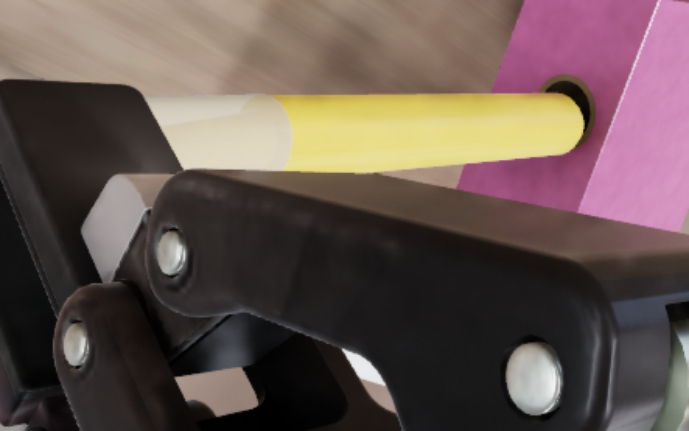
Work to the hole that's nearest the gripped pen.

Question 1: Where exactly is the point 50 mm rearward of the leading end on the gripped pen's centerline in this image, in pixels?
(430, 132)

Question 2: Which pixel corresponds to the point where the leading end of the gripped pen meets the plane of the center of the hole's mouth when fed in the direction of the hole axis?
(572, 123)

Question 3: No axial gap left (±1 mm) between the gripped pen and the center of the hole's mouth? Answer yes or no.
No

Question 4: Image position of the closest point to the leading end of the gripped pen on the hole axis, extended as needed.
(555, 112)

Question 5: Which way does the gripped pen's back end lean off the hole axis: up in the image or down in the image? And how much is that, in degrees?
Down, 1°

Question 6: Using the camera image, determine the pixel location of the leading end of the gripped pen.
(563, 123)

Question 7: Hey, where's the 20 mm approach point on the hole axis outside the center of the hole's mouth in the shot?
(516, 113)

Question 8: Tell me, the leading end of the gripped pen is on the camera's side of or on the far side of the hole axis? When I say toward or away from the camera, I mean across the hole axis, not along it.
Camera's side

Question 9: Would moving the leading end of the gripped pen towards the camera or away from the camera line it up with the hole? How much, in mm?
Away, 2.4 mm

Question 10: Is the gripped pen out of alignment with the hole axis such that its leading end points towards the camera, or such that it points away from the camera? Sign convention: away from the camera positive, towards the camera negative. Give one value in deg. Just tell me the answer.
1

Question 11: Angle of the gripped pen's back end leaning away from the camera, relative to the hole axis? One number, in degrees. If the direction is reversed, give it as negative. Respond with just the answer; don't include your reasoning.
-1

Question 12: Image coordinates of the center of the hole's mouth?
(563, 112)

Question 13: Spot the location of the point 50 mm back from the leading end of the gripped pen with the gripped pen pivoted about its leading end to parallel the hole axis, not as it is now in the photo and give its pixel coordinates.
(428, 130)
